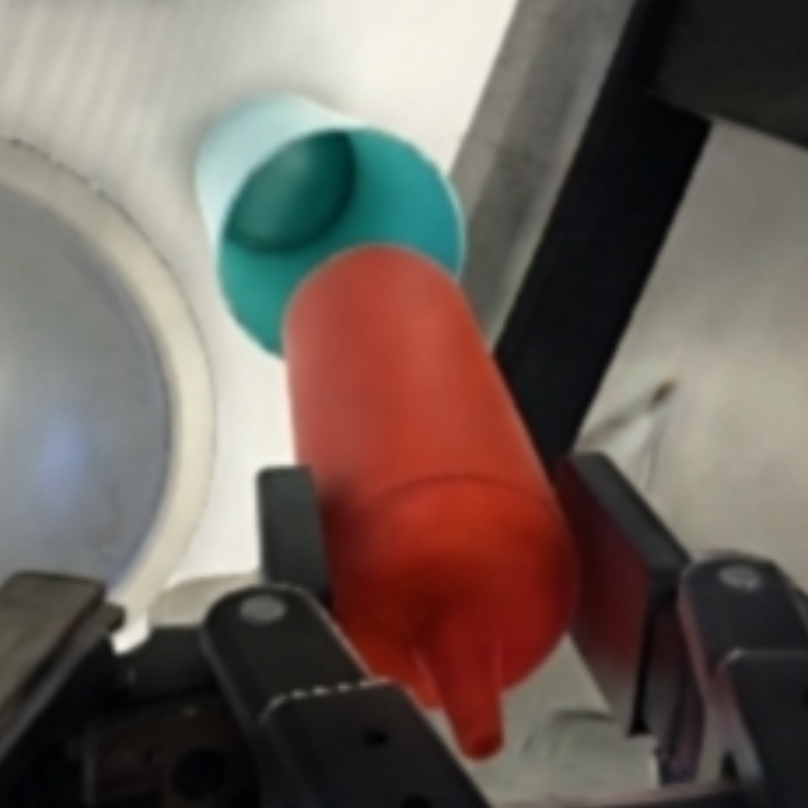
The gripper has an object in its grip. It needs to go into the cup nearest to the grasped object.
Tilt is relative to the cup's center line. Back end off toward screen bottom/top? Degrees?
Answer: Toward screen bottom, 4°
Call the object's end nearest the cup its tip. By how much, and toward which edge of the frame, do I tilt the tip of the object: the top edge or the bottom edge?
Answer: 4° toward the bottom edge
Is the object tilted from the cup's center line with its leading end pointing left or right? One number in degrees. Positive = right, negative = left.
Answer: 8
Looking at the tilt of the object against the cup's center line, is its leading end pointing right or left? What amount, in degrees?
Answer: Right, 8 deg
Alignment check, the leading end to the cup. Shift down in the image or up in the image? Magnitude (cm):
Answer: Up, 1.07 cm
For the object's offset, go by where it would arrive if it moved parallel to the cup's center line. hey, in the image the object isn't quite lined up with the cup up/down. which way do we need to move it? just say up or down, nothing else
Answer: up
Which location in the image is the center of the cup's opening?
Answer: x=343, y=252
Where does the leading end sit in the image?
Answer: x=375, y=330
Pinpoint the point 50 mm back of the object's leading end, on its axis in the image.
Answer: x=412, y=464
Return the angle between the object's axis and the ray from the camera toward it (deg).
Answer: 24 deg
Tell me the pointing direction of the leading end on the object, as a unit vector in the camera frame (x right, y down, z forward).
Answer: [0.04, -0.43, 0.90]
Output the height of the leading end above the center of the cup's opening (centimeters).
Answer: 1.41 cm
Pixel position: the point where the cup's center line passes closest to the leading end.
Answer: x=362, y=274
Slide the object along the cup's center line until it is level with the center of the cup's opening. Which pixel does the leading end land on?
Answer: x=356, y=305
